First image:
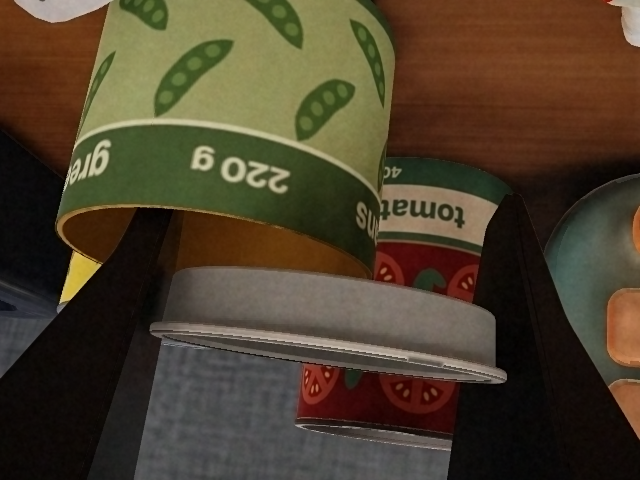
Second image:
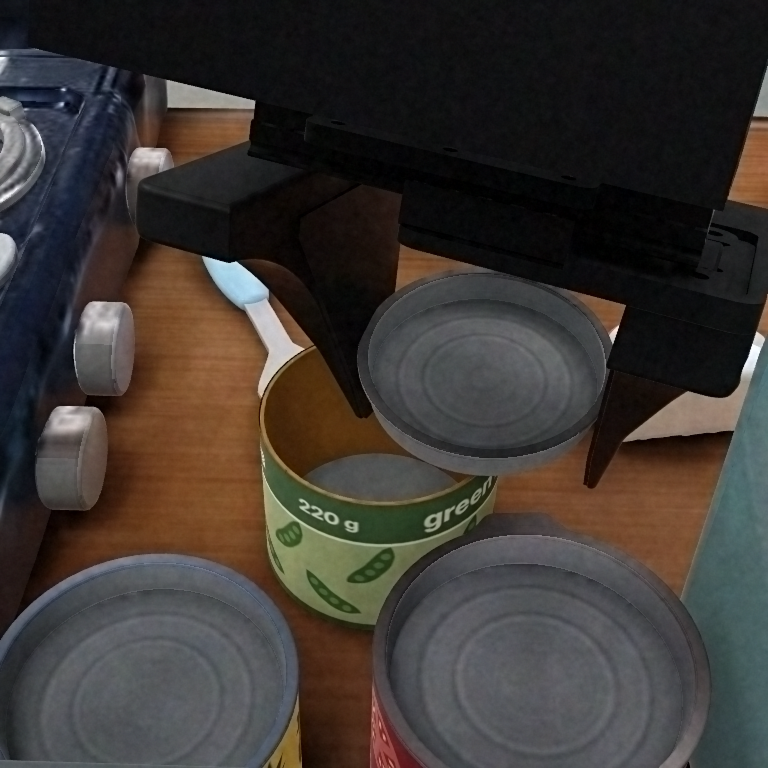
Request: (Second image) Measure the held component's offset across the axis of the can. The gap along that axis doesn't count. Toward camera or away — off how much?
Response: 5.6 mm away from the camera.
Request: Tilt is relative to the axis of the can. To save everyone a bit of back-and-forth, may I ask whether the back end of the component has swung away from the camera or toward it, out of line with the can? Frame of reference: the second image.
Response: Toward
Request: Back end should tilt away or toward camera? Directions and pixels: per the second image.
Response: away
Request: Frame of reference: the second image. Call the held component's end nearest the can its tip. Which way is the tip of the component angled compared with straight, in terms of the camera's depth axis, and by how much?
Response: Away from the camera, 5.5°
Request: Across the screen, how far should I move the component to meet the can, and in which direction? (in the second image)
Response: 25.2 mm to the left
